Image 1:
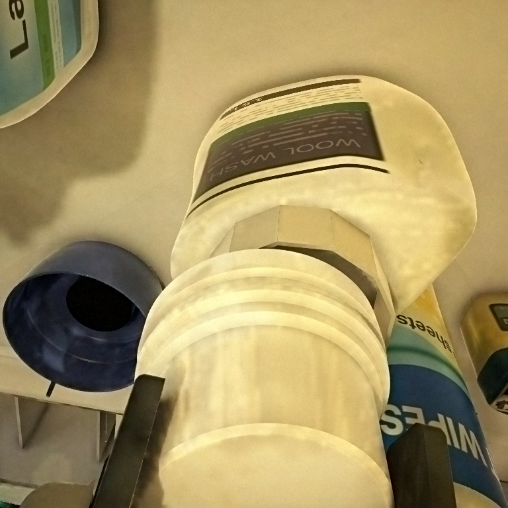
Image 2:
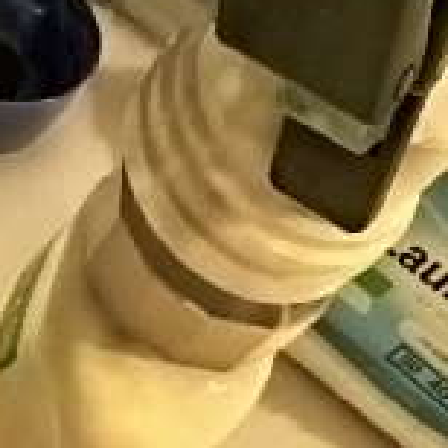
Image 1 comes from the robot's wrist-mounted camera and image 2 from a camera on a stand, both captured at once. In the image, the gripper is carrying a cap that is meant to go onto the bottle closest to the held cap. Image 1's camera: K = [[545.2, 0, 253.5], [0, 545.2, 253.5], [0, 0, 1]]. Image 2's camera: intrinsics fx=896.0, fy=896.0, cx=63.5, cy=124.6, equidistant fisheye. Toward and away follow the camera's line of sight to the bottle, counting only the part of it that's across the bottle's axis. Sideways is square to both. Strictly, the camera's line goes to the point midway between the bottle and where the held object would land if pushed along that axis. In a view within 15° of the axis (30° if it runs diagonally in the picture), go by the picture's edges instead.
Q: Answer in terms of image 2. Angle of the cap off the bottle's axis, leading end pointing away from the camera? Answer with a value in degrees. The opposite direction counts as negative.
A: 4
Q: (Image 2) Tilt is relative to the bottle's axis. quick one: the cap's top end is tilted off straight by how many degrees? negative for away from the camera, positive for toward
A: +4°
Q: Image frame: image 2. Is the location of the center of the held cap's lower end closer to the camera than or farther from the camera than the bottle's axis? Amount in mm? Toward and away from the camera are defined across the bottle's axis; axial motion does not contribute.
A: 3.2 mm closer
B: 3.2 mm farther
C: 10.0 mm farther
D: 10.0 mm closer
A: C
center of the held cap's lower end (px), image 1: (260, 345)
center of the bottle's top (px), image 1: (294, 326)
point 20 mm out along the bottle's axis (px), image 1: (292, 369)
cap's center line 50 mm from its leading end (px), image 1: (262, 475)
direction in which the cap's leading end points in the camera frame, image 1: [0.00, -0.48, 0.88]
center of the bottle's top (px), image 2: (239, 216)
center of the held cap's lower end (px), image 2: (256, 169)
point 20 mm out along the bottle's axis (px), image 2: (277, 172)
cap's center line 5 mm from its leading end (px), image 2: (266, 160)
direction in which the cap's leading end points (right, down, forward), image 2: [-0.30, 0.52, 0.80]
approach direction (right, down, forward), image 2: [-0.31, 0.59, 0.75]
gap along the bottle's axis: 6.7 mm
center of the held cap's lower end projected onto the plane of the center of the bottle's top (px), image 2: (245, 184)
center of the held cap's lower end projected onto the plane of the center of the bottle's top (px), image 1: (262, 331)
